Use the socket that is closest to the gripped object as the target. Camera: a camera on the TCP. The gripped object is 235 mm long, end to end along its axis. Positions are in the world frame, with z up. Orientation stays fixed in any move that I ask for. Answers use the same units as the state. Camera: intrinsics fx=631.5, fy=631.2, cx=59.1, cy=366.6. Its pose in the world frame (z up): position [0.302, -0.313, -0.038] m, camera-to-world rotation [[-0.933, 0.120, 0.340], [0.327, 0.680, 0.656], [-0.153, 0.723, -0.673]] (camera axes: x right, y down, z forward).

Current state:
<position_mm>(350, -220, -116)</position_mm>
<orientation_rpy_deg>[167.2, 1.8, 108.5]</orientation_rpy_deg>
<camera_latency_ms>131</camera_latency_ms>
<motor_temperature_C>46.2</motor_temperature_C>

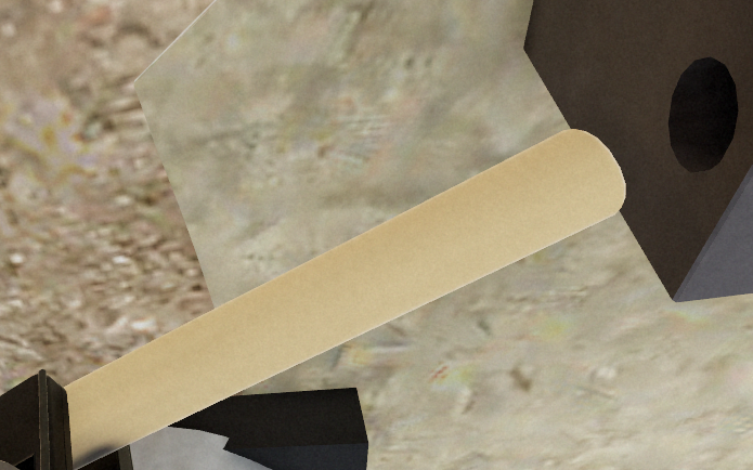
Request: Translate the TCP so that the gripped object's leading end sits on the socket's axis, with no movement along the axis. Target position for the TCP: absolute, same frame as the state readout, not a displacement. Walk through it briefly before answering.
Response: Now at (350, -220, -116)
Move by (0, -1, -6)
x: 350 + 0 = 350
y: -220 - 1 = -221
z: -116 - 6 = -122
=> (350, -221, -122)

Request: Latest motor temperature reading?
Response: 46.2 C

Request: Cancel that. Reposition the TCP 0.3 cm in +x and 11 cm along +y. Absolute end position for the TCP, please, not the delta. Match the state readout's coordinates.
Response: (353, -110, -116)
